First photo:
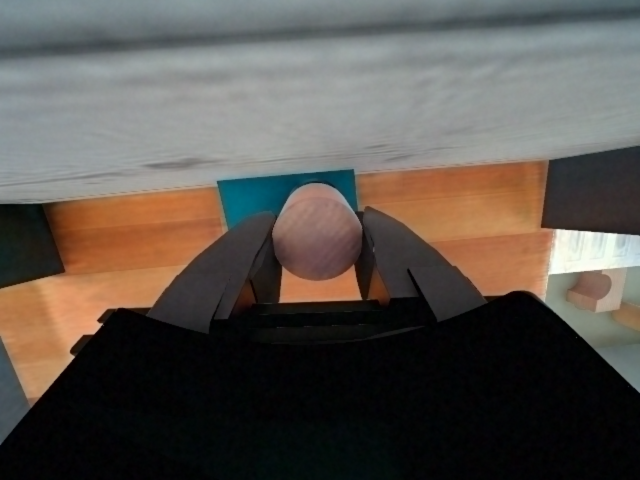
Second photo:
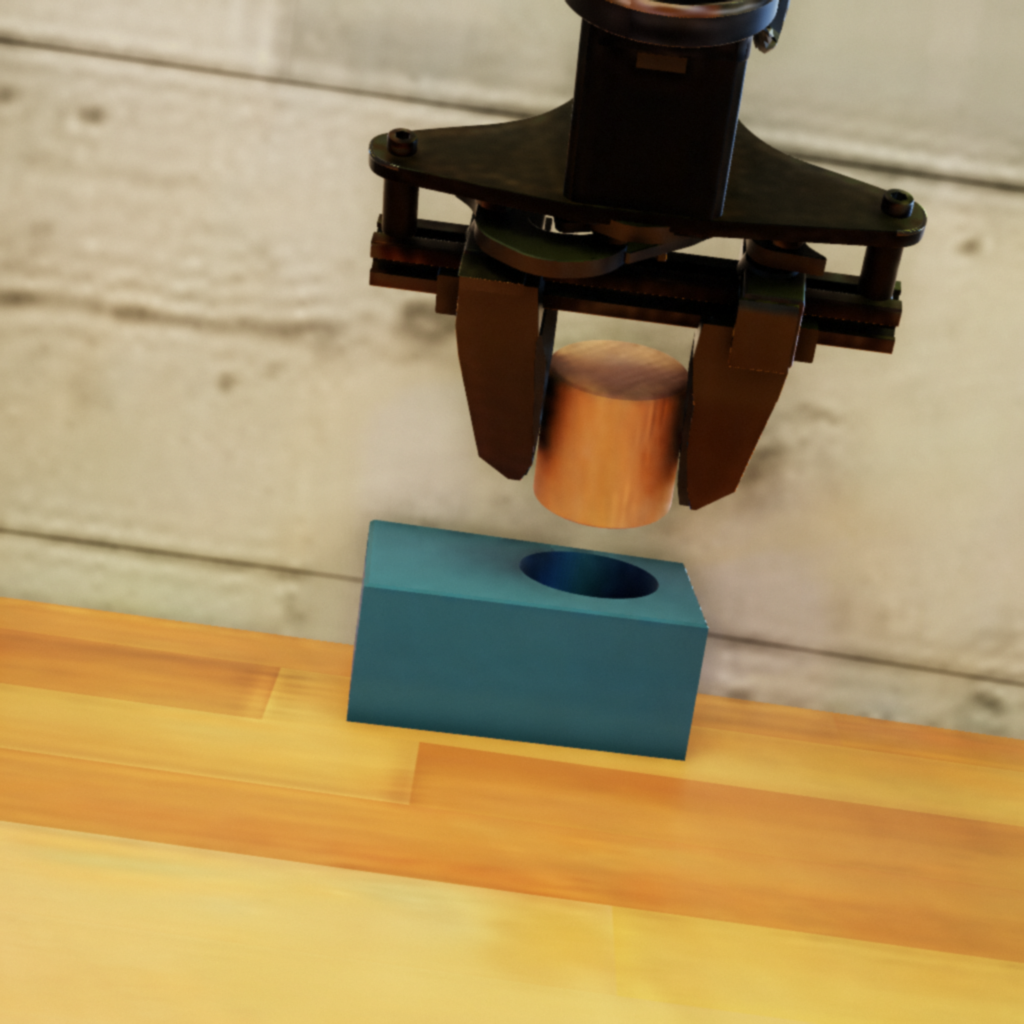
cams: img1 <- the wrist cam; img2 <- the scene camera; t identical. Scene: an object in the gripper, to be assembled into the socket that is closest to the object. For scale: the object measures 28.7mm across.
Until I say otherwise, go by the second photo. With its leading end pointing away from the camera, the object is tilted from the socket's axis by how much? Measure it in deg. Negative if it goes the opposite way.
12
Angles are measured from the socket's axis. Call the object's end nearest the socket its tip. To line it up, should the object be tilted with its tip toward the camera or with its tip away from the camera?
Tilt it 12° with its tip toward the camera.
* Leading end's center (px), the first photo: (316, 216)
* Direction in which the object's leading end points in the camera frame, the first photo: [-0.03, -0.39, 0.92]
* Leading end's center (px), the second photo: (602, 496)
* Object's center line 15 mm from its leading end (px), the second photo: (610, 431)
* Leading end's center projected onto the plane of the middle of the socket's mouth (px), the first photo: (315, 213)
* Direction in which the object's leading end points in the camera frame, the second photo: [-0.10, 0.88, 0.47]
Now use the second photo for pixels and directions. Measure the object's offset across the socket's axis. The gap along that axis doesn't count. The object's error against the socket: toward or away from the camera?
Toward
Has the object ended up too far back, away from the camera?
No
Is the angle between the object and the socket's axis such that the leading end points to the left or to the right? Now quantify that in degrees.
1° right
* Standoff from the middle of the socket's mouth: 18.0 mm
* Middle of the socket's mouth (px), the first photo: (315, 207)
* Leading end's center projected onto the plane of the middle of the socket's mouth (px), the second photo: (588, 578)
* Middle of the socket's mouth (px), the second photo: (588, 574)
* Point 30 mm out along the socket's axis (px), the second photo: (611, 437)
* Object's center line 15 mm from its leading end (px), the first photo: (317, 227)
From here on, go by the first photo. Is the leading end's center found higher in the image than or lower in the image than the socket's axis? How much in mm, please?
2.9 mm lower
